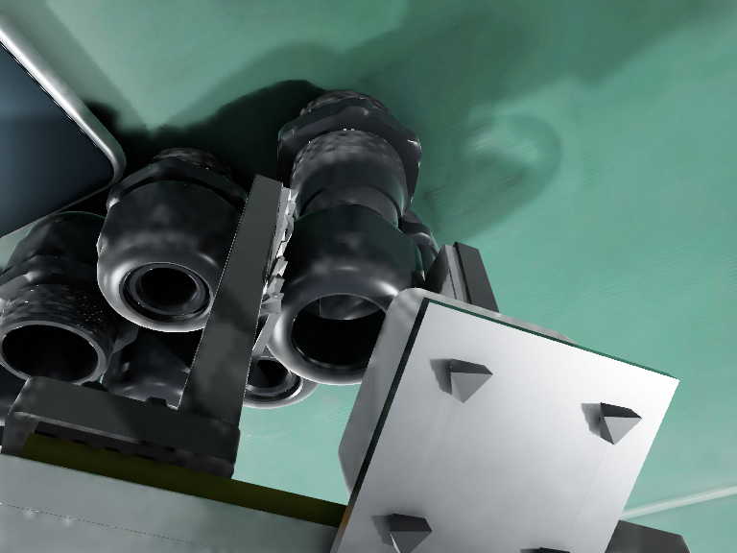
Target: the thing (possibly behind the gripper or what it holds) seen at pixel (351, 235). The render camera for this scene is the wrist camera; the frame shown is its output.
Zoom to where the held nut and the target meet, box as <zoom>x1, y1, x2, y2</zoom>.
<zoom>230, 130, 490, 390</zoom>
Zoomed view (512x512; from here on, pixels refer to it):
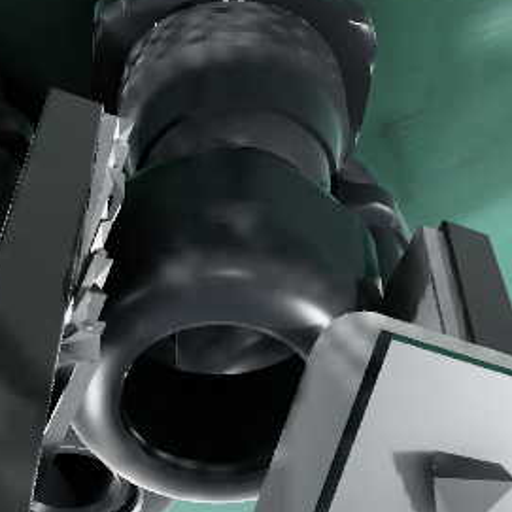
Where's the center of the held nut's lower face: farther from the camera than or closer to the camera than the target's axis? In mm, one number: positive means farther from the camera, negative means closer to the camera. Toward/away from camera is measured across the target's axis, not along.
+7
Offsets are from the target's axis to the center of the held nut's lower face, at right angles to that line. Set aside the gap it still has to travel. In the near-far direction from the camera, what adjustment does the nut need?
Move it nearer the camera.
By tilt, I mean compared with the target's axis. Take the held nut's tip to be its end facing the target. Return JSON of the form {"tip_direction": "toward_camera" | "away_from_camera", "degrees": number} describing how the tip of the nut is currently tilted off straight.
{"tip_direction": "away_from_camera", "degrees": 9}
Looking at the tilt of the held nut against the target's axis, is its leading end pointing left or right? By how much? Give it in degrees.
1 degree right
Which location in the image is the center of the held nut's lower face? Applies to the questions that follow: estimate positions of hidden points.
(219, 274)
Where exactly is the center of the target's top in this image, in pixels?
(237, 207)
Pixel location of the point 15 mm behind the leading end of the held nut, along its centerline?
(219, 344)
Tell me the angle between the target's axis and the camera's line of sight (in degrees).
41
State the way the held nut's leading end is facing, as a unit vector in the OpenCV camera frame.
[-0.03, -0.58, 0.81]
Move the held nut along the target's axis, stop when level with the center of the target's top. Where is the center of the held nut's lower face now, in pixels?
(218, 247)
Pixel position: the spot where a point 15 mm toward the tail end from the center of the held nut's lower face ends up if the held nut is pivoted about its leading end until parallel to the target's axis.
(223, 358)
